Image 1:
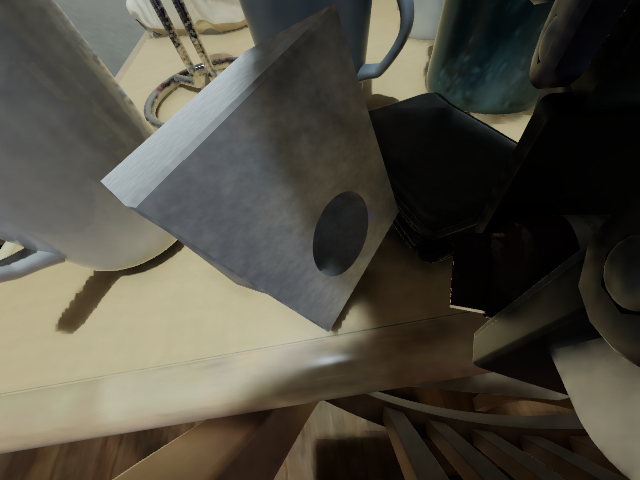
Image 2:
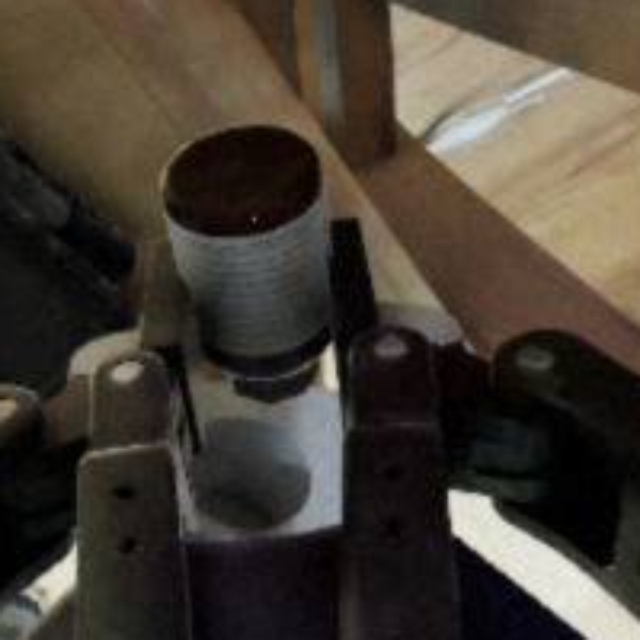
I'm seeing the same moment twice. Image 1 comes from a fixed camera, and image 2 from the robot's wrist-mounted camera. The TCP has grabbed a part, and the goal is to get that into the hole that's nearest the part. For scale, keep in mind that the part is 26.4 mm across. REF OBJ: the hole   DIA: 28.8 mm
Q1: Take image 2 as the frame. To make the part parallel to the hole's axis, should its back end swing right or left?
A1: right

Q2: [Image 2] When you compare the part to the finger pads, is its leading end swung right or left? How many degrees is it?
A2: 1 deg right
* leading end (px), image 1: (451, 270)
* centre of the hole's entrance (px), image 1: (343, 235)
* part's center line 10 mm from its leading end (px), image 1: (504, 275)
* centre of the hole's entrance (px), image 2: (244, 471)
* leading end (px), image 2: (272, 368)
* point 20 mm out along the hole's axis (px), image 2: (261, 412)
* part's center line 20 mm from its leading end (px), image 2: (259, 291)
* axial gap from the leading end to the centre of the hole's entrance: 32.7 mm
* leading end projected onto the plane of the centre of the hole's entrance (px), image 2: (243, 469)
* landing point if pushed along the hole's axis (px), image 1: (344, 236)

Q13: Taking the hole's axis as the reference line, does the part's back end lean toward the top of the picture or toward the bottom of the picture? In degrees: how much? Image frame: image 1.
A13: 14 deg up

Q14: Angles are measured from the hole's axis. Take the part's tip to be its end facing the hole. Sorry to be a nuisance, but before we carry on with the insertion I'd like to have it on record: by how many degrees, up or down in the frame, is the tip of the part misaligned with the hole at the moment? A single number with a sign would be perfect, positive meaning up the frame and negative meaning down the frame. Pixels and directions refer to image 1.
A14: -14°
